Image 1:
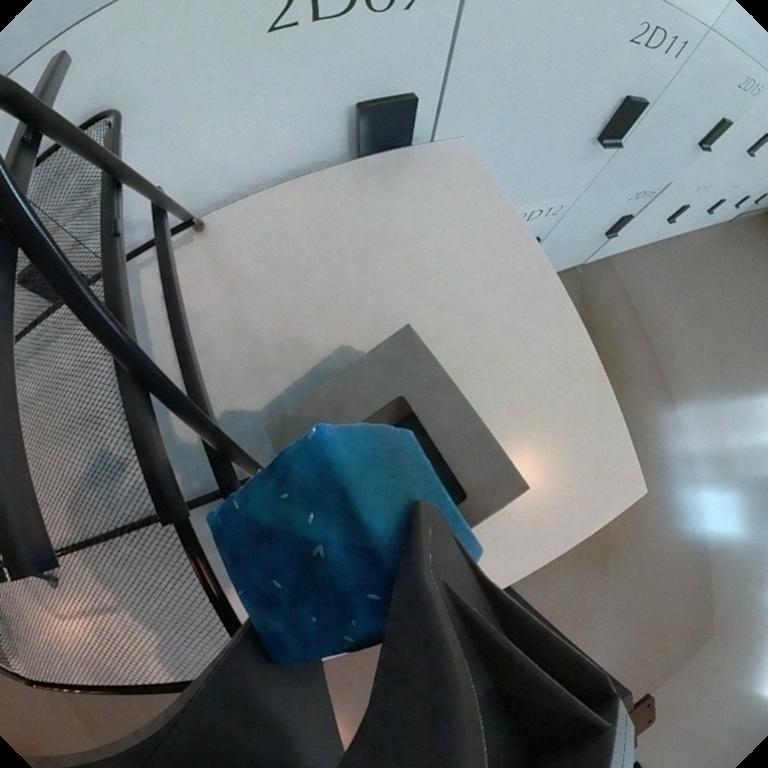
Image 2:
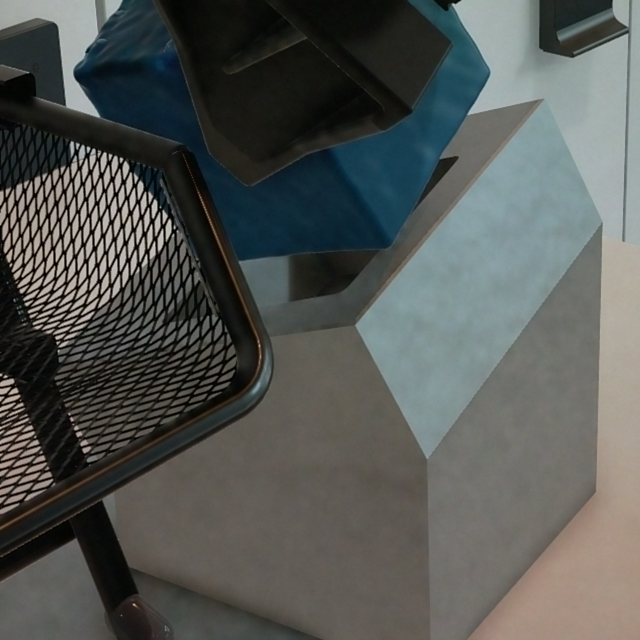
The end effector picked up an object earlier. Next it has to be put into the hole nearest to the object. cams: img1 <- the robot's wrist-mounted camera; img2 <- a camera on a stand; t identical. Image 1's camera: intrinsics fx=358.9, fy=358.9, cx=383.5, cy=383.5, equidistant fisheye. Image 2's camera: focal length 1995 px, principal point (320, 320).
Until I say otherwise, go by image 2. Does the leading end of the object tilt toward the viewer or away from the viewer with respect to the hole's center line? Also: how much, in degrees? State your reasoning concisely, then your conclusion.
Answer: If it were straight, the object would be seen about 71° from end-on
It's seen about 58° from end-on
Its back end leans 71 - 58 = 13° toward the viewer, so its leading end points away from the viewer
Answer: Away, 13°
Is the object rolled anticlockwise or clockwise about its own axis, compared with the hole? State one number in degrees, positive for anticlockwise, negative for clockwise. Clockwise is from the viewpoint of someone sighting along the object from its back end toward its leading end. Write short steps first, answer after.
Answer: Across its leading end, its midline runs from (289, 262) to (396, 81)
Matched to the hole, that would run from (294, 262) to (391, 81)
So it's rolled about 3° clockwise
Answer: -3
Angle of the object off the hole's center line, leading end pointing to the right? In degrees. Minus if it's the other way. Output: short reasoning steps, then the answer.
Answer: Leading end at (344, 168)
10 mm back along its center line: (324, 137)
If it were straight, that would be at (326, 132)
The difference has a component of 3.9 px to the left
At about 4.31 px/mm, that's 3.9 / 4.31 = 0.9 mm
Its back end leans asin(0.9 / 10) = 5° that way, so its leading end points to the right
Answer: 5
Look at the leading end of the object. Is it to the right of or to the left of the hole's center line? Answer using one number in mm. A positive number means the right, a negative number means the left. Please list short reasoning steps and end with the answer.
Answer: Leading end at (344, 168), hole at (310, 238)
Gap along the axis ≈ 17.5 mm
Pushed straight in, it lands at (377, 230)
Its miss has a component of 63.1 px to the right
Scale that way ≈ 4.13 px/mm
Offset = 63.1 / 4.13 = 15.3 mm
Answer: 15.3
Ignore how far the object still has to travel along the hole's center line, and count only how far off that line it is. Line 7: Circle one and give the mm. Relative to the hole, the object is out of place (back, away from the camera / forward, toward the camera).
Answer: Forward, toward the camera, 17.0 mm
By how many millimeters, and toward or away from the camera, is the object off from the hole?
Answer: 17.0 mm toward the camera.
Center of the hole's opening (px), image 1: (378, 479)
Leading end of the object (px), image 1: (386, 524)
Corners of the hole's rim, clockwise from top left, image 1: (301, 462), (401, 393), (470, 496), (354, 566)
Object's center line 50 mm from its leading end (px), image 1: (309, 557)
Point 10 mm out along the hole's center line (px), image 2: (291, 204)
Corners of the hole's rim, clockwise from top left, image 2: (284, 189), (463, 153), (340, 296), (155, 324)
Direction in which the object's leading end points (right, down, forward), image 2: [0.48, 0.67, 0.57]
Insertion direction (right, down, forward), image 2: [0.44, 0.81, 0.38]
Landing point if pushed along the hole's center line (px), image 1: (398, 523)
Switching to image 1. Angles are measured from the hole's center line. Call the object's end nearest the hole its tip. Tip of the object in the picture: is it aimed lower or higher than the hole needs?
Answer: higher
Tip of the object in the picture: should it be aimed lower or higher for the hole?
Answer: lower
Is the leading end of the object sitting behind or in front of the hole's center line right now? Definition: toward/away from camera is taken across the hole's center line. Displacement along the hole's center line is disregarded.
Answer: In front
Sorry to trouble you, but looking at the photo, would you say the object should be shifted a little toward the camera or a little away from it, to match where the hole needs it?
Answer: away
